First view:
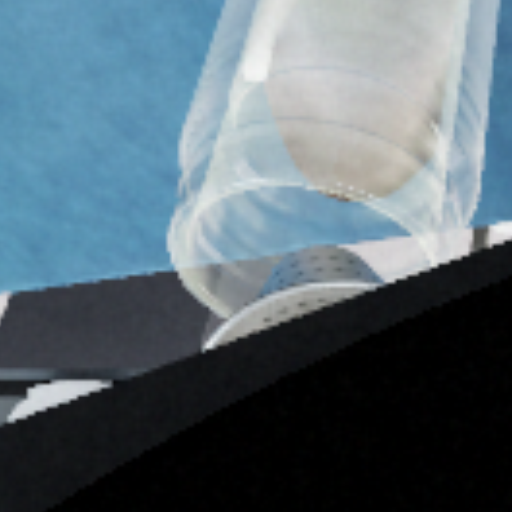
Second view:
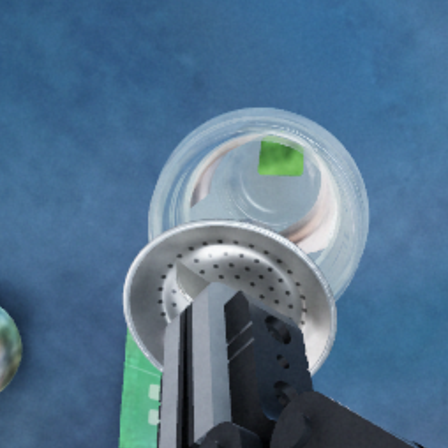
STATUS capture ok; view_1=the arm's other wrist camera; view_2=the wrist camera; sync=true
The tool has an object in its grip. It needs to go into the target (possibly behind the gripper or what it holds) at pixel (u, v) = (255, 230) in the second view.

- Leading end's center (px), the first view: (320, 287)
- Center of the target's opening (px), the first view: (308, 272)
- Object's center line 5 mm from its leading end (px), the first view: (322, 304)
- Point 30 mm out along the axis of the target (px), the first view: (278, 406)
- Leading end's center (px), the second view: (247, 255)
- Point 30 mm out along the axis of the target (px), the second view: (248, 250)
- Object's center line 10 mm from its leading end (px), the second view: (241, 276)
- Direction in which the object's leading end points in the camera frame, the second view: [0.15, -0.49, 0.86]
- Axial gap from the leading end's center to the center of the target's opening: 6.1 mm
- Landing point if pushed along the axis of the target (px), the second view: (249, 251)
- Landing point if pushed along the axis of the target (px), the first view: (326, 261)
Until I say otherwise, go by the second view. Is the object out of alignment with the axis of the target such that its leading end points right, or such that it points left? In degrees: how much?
6° right
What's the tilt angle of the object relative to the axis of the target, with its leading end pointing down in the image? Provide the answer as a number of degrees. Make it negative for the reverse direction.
-19
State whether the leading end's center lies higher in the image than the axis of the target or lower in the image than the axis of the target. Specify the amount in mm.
5.2 mm lower
